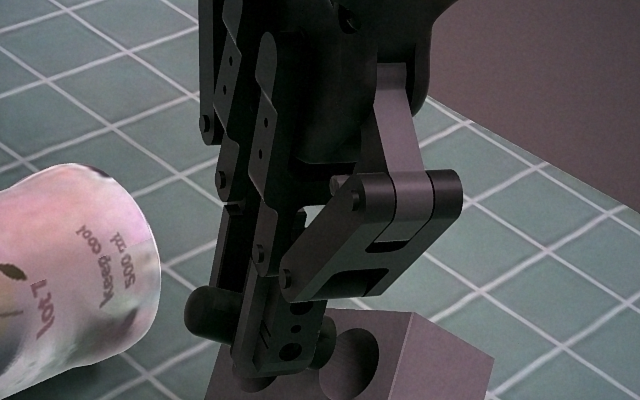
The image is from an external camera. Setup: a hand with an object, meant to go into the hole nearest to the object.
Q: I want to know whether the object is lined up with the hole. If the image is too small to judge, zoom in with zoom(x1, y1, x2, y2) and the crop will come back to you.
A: zoom(90, 80, 410, 400)
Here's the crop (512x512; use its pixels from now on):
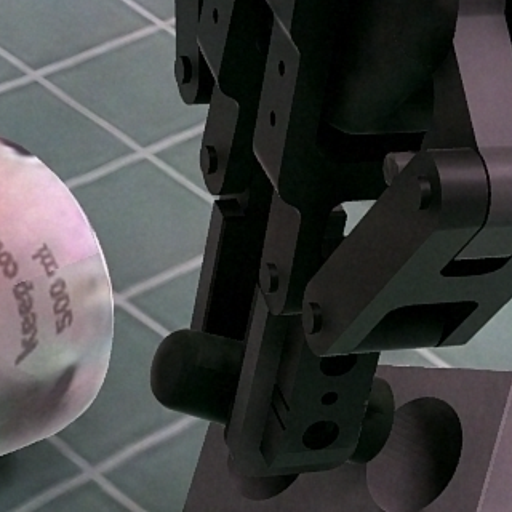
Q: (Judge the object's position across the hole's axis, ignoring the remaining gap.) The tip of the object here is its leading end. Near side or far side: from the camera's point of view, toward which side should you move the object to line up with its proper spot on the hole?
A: Near side
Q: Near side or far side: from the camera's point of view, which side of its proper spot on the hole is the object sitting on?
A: Far side
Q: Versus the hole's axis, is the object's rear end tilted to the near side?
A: No
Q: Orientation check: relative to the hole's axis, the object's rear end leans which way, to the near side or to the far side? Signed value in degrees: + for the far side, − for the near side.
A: +6
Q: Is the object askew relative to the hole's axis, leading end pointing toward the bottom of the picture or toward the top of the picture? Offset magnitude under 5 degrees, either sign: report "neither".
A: Up
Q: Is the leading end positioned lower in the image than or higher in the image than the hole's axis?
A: Higher
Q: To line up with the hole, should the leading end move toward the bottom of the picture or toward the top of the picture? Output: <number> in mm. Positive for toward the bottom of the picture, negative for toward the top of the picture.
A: +1.6
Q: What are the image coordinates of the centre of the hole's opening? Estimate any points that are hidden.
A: x=413, y=455
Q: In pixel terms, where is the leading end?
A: x=365, y=419
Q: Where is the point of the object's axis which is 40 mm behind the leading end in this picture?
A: x=181, y=369
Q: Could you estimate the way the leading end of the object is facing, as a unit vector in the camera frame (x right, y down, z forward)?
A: [0.78, 0.26, 0.57]
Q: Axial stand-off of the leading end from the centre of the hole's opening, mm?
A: 6.0 mm
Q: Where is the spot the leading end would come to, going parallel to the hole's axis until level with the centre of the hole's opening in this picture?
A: x=387, y=431
